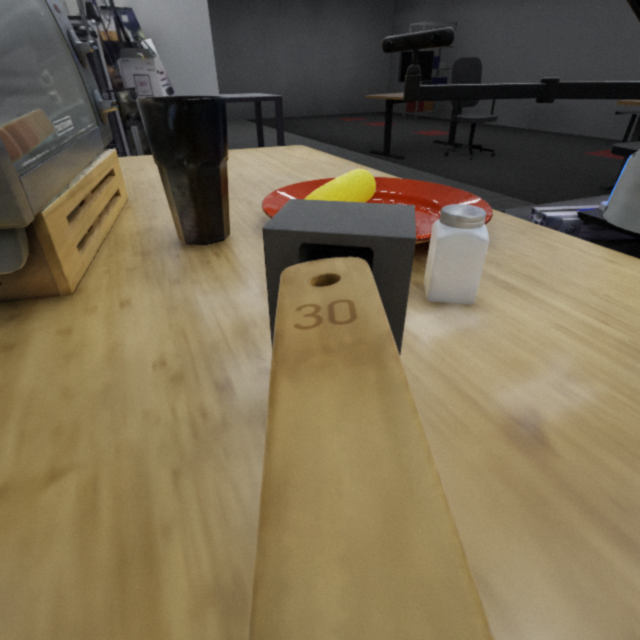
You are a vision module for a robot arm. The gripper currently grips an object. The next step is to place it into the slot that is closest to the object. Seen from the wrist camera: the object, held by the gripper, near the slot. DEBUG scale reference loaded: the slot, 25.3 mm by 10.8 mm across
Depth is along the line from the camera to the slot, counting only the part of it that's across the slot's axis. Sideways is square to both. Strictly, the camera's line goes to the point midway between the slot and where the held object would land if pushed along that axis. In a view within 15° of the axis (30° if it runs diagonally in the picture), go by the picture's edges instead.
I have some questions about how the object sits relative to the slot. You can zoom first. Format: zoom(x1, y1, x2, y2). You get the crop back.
zoom(110, 170, 420, 480)
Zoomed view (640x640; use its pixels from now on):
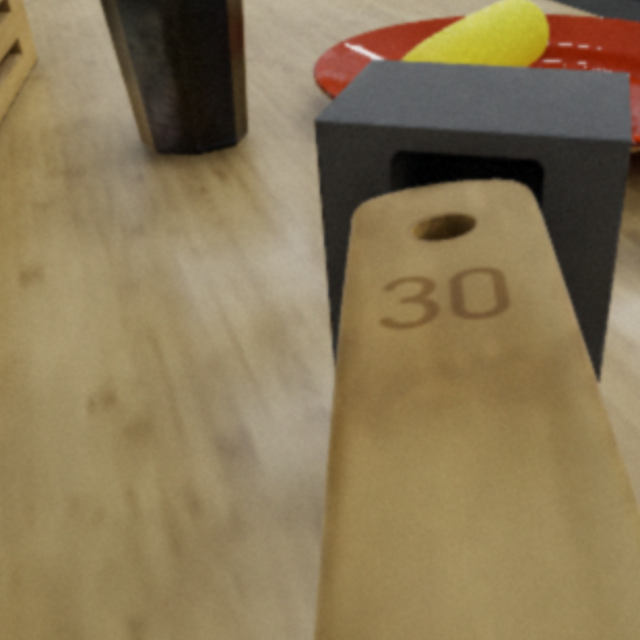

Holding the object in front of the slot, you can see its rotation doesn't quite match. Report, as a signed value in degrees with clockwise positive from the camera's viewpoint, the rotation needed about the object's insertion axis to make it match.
+8 degrees

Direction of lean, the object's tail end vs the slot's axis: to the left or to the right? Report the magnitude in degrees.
right, 12°

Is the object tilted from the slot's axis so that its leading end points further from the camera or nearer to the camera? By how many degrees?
further, 6°

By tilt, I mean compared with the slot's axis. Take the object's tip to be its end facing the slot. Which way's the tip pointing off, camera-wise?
Away from the camera.

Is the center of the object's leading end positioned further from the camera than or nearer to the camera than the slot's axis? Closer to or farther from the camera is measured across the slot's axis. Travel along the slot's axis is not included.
nearer

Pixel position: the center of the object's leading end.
(442, 209)

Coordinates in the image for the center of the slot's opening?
(465, 186)

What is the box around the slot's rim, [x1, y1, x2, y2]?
[388, 149, 545, 223]

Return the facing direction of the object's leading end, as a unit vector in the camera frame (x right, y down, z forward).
[-0.03, -0.50, 0.86]

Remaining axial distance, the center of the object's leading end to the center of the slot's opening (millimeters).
18.0 mm

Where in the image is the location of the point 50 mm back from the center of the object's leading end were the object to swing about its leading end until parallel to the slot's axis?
(343, 437)

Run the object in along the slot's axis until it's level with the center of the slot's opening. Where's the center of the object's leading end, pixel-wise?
(463, 163)

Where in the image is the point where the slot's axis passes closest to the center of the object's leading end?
(445, 235)
